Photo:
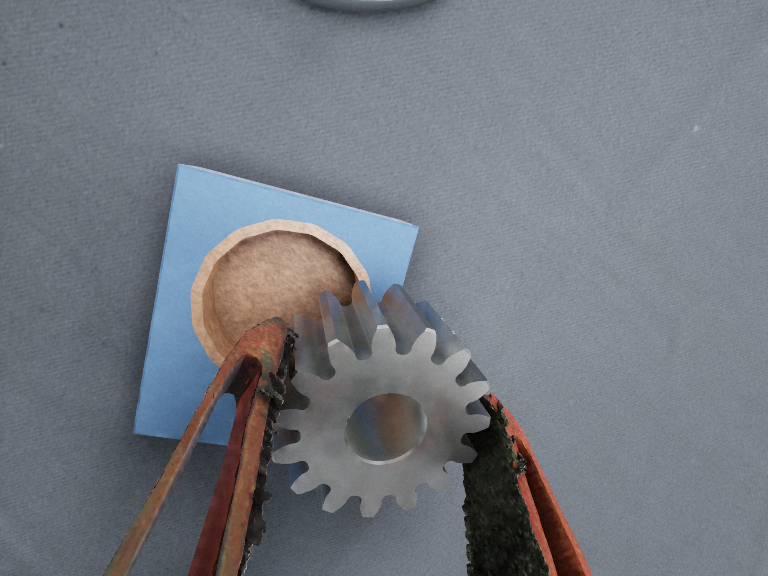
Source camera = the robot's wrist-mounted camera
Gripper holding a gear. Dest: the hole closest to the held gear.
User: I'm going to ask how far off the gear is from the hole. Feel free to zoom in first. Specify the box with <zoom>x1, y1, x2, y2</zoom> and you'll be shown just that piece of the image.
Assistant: <zoom>120, 40, 580, 500</zoom>
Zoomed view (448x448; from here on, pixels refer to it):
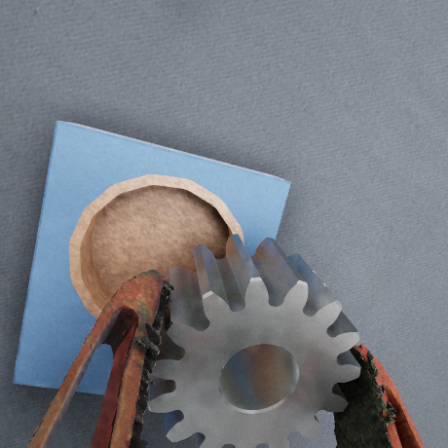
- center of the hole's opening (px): (160, 262)
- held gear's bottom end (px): (238, 314)
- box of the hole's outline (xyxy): [80, 185, 236, 332]
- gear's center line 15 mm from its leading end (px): (249, 349)
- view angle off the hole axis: 16 degrees
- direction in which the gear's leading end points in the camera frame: [-0.20, -0.33, 0.92]
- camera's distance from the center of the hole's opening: 12.0 cm
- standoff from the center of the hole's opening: 20 mm
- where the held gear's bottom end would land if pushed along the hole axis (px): (229, 287)

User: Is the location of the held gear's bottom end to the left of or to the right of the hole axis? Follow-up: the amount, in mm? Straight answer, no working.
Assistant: 18 mm right

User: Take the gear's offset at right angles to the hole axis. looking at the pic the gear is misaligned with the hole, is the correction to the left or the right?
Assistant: to the left

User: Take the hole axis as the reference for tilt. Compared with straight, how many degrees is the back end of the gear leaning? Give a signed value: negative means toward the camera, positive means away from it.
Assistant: +6°

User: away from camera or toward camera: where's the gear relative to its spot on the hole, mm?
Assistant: away from camera, 10 mm

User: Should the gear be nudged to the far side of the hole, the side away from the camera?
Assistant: No
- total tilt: 6 degrees
